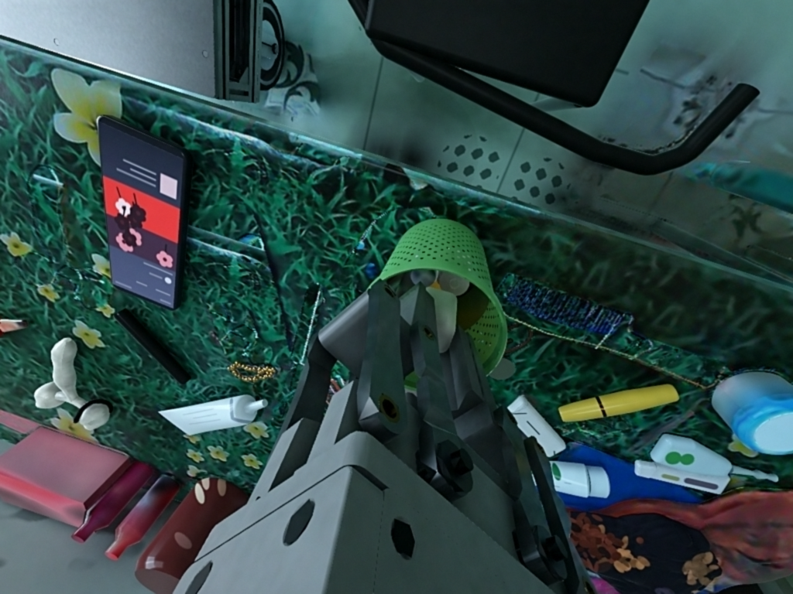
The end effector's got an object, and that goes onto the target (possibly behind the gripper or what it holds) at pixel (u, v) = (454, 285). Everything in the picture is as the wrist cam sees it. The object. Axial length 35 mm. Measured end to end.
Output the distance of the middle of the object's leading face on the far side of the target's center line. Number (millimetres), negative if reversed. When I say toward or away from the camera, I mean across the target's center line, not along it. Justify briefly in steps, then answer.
Leading end at (436, 303), target at (454, 285)
Gap along the axis ≈ 28.4 mm
Pushed straight on, it lands at (439, 283)
Its miss has a component of 1.0 px nearer to the camera
Scale that way ≈ 1.34 px/mm
Offset = 1.0 / 1.34 = 0.7 mm
=> -0.7
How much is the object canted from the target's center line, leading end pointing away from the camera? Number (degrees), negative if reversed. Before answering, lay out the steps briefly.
If it were straight, the object would be seen about 29° from end-on
It's seen about 30° from end-on
Its rear end leans 30 - 29 = 1° further from the camera, so its leading end points nearer to the camera
=> -1
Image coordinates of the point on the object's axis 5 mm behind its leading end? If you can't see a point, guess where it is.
(436, 308)
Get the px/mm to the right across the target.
1.5
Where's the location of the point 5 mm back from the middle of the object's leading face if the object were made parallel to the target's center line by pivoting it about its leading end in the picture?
(436, 307)
